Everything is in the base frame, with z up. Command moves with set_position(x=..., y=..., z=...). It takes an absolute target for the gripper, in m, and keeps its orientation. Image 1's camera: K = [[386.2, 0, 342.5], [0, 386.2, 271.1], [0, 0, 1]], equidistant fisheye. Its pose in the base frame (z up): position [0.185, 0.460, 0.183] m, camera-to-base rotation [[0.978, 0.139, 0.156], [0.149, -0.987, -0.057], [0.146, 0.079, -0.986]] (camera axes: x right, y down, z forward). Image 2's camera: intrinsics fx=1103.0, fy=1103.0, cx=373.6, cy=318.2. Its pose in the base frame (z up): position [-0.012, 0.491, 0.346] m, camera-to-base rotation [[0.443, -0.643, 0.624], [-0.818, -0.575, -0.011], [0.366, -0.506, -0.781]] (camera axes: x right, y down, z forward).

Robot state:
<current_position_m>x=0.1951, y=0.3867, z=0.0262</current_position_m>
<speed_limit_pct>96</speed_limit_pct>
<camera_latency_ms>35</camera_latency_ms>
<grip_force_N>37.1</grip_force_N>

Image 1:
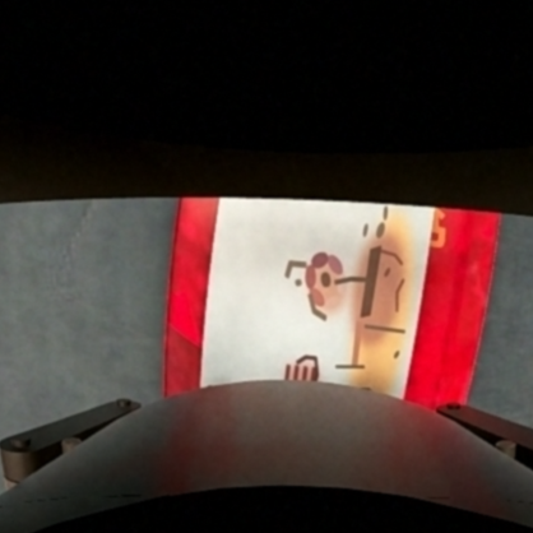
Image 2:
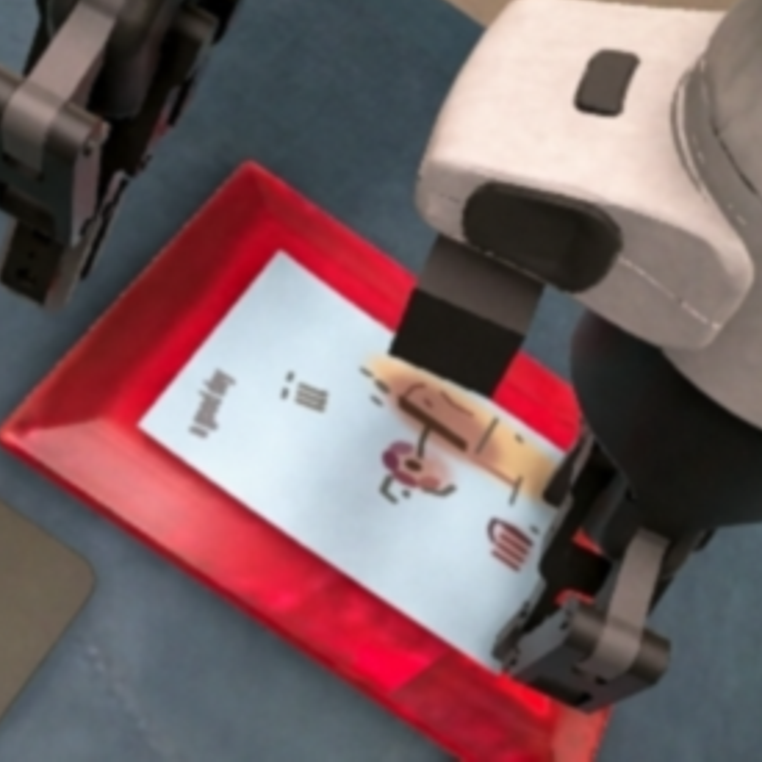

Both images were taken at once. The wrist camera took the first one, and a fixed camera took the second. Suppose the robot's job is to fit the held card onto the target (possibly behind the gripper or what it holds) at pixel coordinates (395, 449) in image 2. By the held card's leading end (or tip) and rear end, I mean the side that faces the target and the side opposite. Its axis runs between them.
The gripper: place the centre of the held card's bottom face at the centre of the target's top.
set_position(x=0.2053, y=0.3986, z=0.0175)

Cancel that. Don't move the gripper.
set_position(x=0.1951, y=0.3867, z=0.0262)
